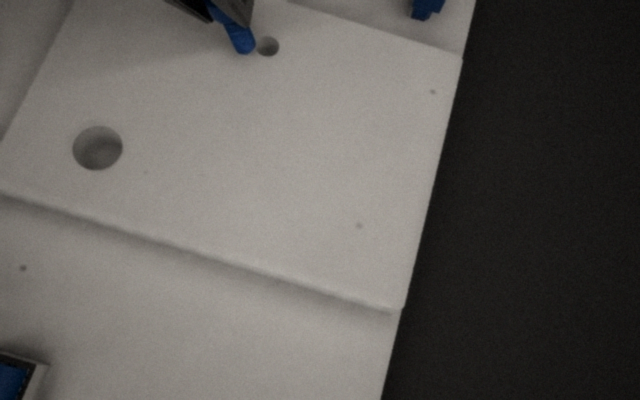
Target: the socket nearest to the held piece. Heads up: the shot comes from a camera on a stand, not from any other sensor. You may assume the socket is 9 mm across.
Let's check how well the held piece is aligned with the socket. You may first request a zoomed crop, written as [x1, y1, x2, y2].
[190, 0, 320, 130]
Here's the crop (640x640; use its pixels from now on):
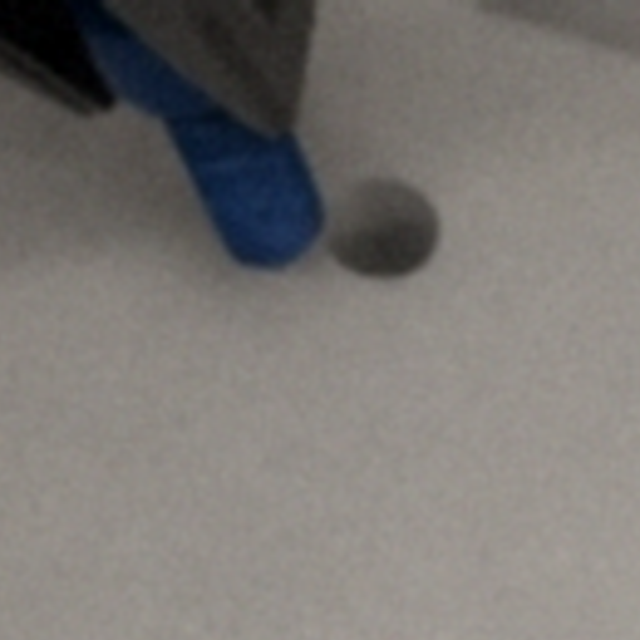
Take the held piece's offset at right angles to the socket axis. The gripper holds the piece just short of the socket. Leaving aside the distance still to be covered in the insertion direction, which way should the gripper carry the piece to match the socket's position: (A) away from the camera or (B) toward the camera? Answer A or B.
A
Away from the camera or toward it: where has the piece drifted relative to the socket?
Toward it
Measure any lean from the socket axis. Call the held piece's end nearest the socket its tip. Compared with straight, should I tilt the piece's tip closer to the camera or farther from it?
Farther from the camera.
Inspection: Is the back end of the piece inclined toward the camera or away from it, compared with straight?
The back end is inclined 5° away from the camera.
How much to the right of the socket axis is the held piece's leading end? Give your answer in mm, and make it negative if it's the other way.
-8.3
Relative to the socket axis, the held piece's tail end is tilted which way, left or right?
left
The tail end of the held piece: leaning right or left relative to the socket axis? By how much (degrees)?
left, 15°
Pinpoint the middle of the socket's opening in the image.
(380, 227)
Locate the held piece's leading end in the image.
(272, 223)
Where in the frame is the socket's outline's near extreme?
(381, 278)
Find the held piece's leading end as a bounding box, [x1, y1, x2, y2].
[221, 179, 324, 268]
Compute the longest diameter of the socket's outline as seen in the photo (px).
116 px
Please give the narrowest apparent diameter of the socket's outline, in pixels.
99 px
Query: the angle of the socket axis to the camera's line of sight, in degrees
33°
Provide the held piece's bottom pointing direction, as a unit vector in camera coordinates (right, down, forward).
[0.16, 0.36, 0.92]
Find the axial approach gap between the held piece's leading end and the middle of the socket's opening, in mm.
3.5 mm
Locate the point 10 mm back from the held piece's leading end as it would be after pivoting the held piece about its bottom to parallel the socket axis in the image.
(269, 146)
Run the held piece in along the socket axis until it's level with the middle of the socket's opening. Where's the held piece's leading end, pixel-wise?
(274, 248)
